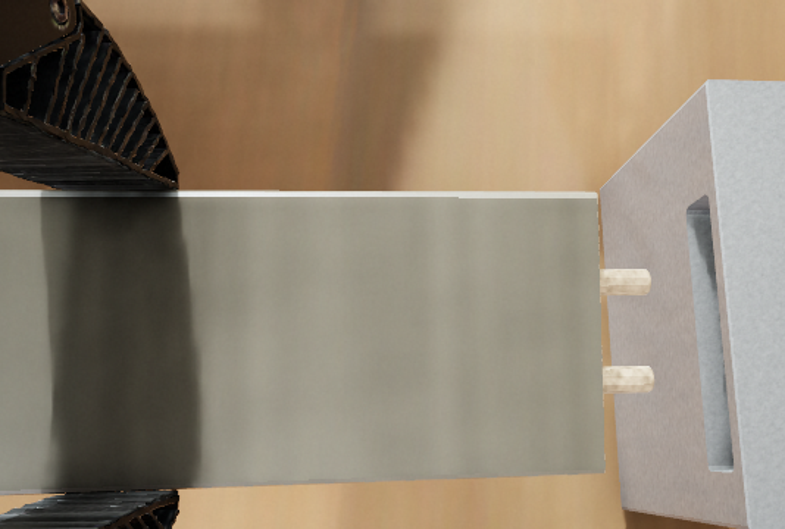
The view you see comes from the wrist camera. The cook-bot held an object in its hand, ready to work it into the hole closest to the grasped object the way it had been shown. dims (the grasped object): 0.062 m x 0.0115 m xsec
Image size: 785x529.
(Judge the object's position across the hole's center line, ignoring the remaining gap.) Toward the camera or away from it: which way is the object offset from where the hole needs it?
Toward
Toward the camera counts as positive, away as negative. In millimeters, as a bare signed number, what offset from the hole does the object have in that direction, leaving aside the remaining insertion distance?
7.1
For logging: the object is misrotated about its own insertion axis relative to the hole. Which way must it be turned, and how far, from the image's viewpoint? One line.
counterclockwise 8 degrees
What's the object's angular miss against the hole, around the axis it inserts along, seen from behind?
8 degrees clockwise
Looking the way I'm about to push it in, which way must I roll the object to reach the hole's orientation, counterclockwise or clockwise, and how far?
Counterclockwise, 8°.
